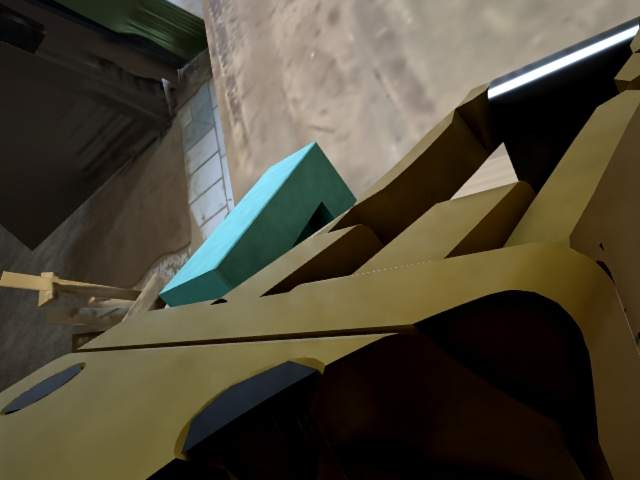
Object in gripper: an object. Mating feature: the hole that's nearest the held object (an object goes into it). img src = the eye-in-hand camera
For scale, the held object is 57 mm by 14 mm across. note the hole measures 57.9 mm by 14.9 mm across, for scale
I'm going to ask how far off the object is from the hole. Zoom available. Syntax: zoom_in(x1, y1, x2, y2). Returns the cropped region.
zoom_in(210, 170, 400, 360)
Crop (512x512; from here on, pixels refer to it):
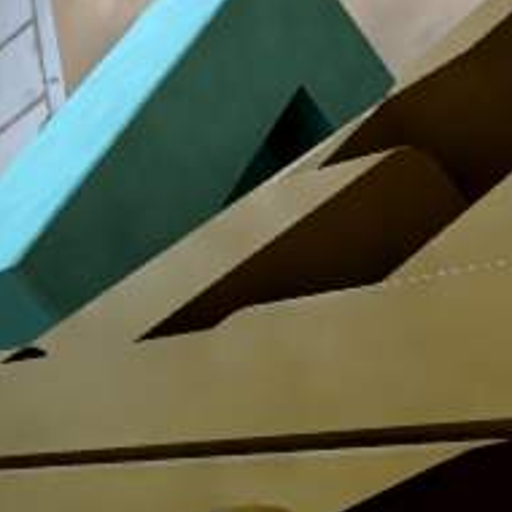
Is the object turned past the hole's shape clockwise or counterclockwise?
clockwise
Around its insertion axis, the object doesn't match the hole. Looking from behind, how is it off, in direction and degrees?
Clockwise by 13°
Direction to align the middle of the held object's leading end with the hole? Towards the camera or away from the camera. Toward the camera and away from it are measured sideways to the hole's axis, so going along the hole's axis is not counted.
Towards
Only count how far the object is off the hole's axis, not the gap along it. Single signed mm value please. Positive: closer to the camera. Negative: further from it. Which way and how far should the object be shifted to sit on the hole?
10.6
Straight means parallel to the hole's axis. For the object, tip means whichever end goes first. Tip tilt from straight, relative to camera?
10° away from the camera.
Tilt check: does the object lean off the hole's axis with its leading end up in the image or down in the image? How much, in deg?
6° up
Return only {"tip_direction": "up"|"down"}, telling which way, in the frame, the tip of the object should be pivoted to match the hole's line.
{"tip_direction": "down"}
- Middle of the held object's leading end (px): (340, 174)
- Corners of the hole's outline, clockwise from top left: (300, 83), (343, 142), (237, 331), (183, 265)
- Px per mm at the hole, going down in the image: 5.6
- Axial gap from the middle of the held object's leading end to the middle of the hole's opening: 8.7 mm
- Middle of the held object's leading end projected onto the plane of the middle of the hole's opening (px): (304, 189)
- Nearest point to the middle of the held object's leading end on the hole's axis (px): (308, 181)
